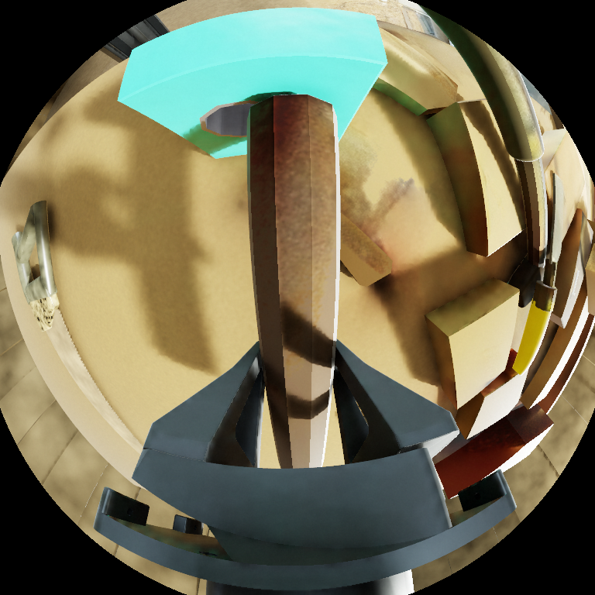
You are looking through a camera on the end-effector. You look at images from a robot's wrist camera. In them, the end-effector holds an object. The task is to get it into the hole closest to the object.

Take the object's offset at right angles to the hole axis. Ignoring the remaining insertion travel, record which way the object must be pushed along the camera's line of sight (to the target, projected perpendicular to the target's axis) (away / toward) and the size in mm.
Away, 14.1 mm
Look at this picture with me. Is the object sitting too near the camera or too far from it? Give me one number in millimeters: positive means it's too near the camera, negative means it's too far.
+14.1 mm
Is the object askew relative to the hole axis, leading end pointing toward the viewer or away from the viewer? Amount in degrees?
0°
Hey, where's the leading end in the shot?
[291, 114]
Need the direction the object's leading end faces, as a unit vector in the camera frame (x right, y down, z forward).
[-0.02, -0.94, -0.34]
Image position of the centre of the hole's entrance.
[244, 121]
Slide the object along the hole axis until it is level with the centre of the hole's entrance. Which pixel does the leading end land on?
[291, 107]
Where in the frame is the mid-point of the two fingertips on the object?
[297, 348]
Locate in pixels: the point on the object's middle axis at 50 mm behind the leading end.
[294, 231]
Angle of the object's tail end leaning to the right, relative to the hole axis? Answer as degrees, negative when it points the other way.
0
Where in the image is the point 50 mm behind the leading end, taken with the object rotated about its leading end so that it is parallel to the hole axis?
[293, 231]
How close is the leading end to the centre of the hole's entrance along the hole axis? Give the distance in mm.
3.8 mm
